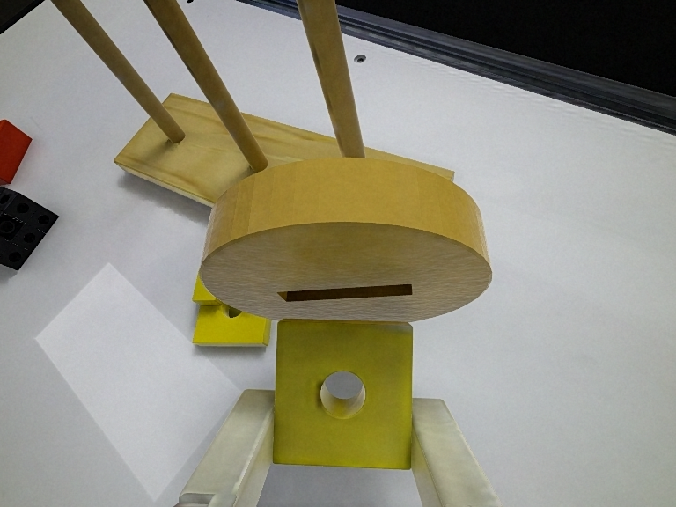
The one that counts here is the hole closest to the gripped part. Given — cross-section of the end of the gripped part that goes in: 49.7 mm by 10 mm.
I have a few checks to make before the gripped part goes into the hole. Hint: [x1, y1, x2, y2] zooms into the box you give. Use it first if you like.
[210, 257, 460, 507]
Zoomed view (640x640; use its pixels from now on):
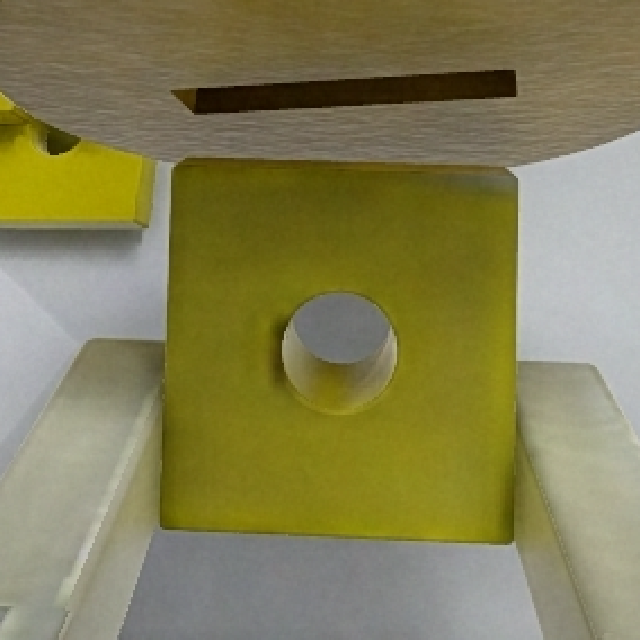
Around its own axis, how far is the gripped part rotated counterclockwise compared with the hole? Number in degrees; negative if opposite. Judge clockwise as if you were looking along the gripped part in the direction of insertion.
-10
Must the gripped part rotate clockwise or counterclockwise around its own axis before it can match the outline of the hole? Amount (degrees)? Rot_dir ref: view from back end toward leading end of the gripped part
Counterclockwise, 10°
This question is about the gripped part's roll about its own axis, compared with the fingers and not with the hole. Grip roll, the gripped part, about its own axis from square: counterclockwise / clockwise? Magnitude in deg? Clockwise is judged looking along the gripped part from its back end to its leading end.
Counterclockwise, 1°
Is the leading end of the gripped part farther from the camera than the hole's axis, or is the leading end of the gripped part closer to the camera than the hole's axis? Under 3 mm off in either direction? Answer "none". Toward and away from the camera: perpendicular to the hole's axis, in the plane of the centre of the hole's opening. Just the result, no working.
none
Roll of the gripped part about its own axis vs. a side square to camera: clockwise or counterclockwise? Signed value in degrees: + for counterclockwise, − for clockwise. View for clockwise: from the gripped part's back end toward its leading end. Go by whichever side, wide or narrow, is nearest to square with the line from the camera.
1
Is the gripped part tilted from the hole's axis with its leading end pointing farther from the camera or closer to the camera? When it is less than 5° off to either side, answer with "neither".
Closer
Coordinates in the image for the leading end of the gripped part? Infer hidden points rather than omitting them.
[344, 165]
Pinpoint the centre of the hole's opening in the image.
[343, 93]
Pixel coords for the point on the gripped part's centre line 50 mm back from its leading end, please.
[336, 513]
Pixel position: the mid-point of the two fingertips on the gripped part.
[338, 392]
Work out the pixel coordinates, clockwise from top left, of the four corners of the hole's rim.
[168, 89], [515, 68], [517, 97], [194, 114]
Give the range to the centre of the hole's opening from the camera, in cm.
14.4 cm
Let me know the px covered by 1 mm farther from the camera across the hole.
2.2
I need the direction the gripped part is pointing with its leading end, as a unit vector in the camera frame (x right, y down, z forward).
[0.03, -1.00, 0.05]
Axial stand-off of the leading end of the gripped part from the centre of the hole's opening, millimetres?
11.1 mm
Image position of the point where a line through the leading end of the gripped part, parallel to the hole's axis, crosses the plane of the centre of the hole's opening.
[344, 93]
